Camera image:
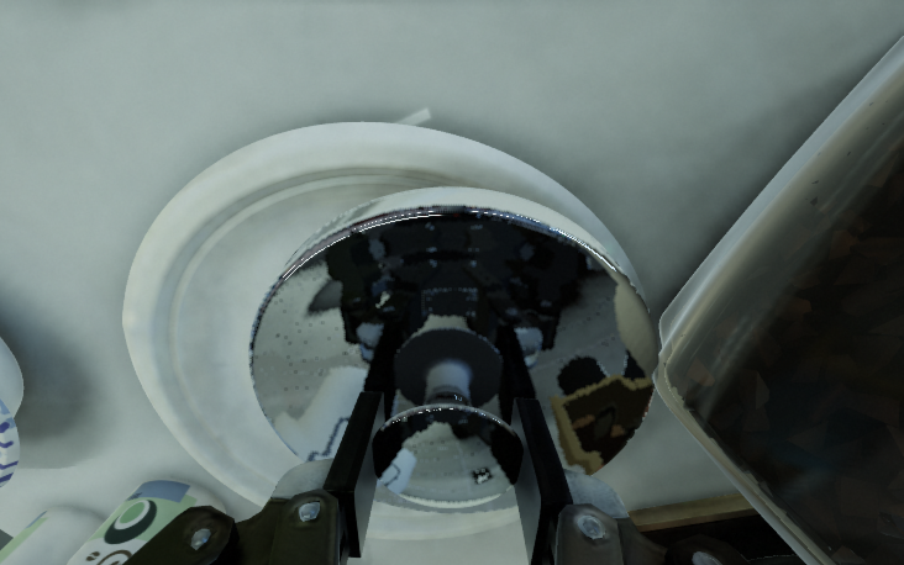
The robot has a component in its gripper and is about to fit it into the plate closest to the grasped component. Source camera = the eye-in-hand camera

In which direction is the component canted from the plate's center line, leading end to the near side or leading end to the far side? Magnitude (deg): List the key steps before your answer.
If it were straight, the component would be seen about 40° from end-on
It's seen about 41° from end-on
Its back end leans 41 - 40 = 1° to the far side, so its leading end points to the near side
Answer: Near side, 1°
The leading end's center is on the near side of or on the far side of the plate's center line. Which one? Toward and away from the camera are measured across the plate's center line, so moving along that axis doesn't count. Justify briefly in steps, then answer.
Leading end at [447, 369], plate at [388, 400]
Gap along the axis ≈ 18.5 mm
Pushed straight in, it lands at [448, 338]
Its miss has a component of 68.0 px to the near side
Scale that way ≈ 1.82 px/mm
Offset = 68.0 / 1.82 = 37.4 mm
Answer: Near side
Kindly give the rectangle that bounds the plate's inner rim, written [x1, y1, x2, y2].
[157, 166, 621, 530]
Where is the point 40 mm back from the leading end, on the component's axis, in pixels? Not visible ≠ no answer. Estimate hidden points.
[446, 470]
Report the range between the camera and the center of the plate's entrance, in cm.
17.8 cm
